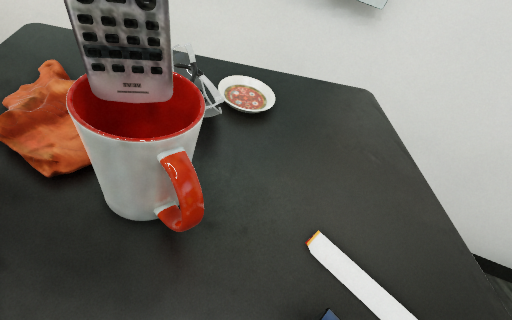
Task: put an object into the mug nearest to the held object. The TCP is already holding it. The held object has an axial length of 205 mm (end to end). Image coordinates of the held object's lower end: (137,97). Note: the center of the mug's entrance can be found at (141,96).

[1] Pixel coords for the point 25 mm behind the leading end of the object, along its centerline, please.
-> (131,63)

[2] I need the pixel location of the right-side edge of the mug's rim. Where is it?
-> (200,98)

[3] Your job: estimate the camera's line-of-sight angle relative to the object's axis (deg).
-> 54

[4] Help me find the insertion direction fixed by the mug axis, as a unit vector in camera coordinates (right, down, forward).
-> [-0.25, 0.67, 0.70]

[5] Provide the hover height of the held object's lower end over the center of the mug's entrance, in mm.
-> 6

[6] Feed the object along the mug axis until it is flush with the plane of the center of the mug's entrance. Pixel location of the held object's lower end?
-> (137,104)

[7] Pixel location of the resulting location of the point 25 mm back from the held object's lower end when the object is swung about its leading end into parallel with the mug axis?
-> (134,63)

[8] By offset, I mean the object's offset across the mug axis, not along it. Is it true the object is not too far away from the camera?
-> Yes

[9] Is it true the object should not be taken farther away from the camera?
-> No

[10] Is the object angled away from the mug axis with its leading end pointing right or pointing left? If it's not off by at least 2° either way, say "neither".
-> right

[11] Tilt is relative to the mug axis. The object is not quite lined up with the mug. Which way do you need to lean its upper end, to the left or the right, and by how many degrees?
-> To the right, 4°

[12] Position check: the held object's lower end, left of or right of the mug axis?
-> left

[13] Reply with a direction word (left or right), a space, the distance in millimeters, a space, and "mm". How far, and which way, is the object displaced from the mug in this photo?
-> left 3 mm
